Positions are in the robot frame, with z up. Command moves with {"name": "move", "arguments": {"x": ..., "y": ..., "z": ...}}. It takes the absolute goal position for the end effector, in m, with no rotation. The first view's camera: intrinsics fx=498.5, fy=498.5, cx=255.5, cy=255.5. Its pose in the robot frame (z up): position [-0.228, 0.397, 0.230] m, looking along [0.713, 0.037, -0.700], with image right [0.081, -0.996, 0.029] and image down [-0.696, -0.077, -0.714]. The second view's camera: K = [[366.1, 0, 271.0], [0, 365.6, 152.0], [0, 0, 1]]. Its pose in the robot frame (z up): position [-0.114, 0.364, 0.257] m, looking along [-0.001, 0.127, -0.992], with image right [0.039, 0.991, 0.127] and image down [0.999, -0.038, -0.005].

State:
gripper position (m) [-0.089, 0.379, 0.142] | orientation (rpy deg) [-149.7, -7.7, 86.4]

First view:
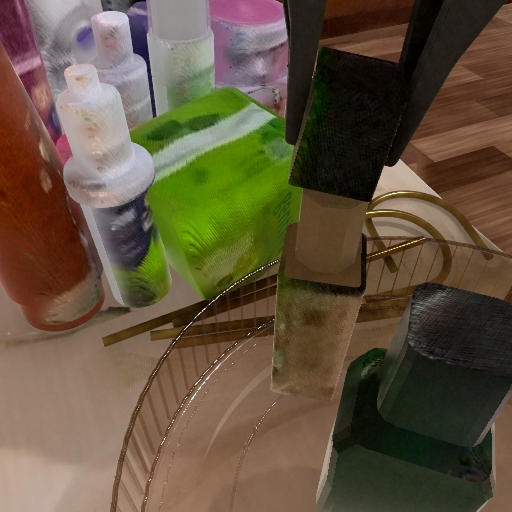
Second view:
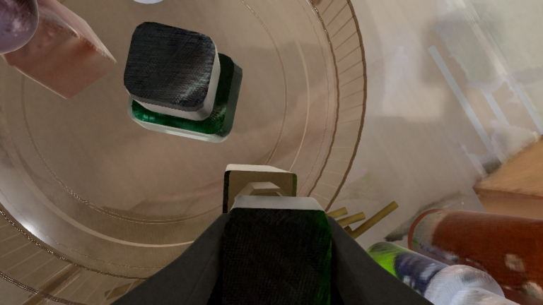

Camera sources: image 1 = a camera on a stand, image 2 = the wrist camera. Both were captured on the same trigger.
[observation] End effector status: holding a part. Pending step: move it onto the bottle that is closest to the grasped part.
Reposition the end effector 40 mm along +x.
{"name": "move", "arguments": {"x": -0.049, "y": 0.379, "z": 0.142}}

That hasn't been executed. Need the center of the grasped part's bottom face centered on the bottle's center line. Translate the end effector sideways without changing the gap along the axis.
{"name": "move", "arguments": {"x": -0.096, "y": 0.377, "z": 0.142}}
